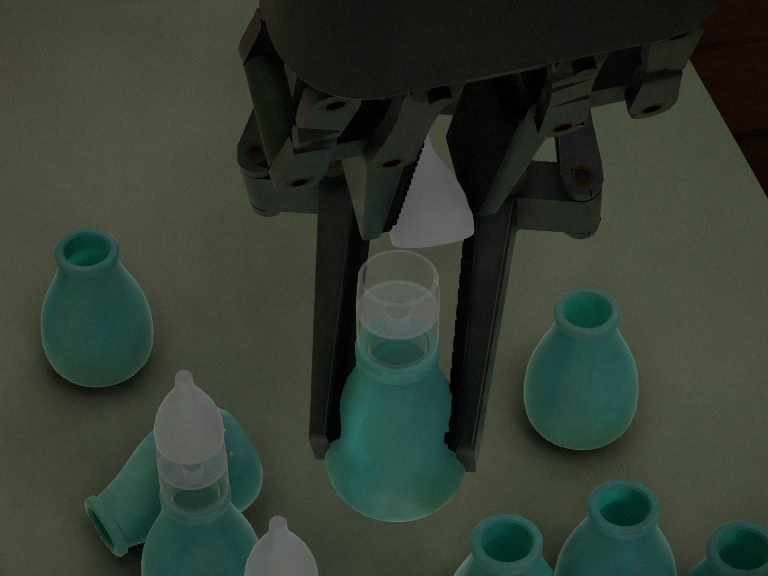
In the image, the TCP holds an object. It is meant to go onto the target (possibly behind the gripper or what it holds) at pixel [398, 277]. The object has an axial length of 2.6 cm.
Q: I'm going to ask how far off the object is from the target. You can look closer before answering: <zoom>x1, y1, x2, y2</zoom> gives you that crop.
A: <zoom>340, 110, 600, 370</zoom>
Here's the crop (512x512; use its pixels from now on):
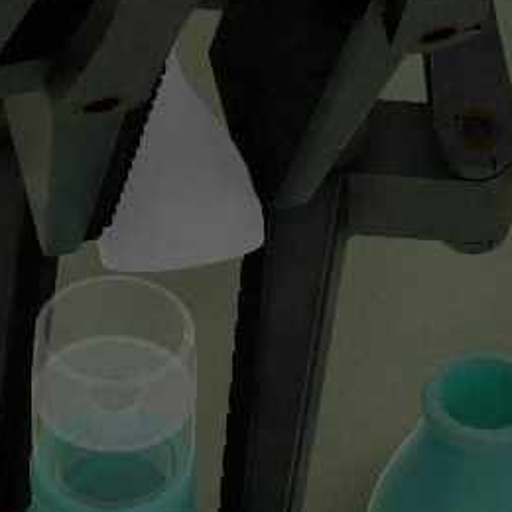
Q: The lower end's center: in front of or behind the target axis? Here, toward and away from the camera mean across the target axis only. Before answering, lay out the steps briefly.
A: Lower end at [183, 252], target at [114, 329]
Gap along the axis ≈ 9.5 mm
Pushed straight on, it lands at [182, 309]
Its miss has a component of 19.9 px away from the viewer
Scale that way ≈ 5.86 px/mm
Offset = 19.9 / 5.86 = 3.4 mm
Answer: Behind
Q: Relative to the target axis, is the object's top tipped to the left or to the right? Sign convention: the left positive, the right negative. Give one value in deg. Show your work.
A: Lower end at [183, 252]
10 mm back along its center line: [171, 170]
If it were straight, that would be at [184, 191]
The difference has a component of 12.0 px to the left
At about 8.49 px/mm, that's 12.0 / 8.49 = 1.4 mm
Its top leans asin(1.4 / 10) = 8° that way, so its lower end points to the right
Answer: +8
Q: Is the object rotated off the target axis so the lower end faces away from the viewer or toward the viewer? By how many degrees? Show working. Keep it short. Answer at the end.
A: If it were straight, the object would be seen about 46° from end-on
It's seen about 79° from end-on
Its top leans 79 - 46 = 33° away from the viewer, so its lower end points toward the viewer
Answer: Toward, 33°
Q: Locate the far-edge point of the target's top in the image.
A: [115, 273]
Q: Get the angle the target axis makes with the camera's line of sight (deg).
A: 45°
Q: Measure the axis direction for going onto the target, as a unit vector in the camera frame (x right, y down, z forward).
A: [0.01, 0.71, 0.71]
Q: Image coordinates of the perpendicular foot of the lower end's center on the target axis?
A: [114, 272]
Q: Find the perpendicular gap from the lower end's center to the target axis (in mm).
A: 8.9 mm
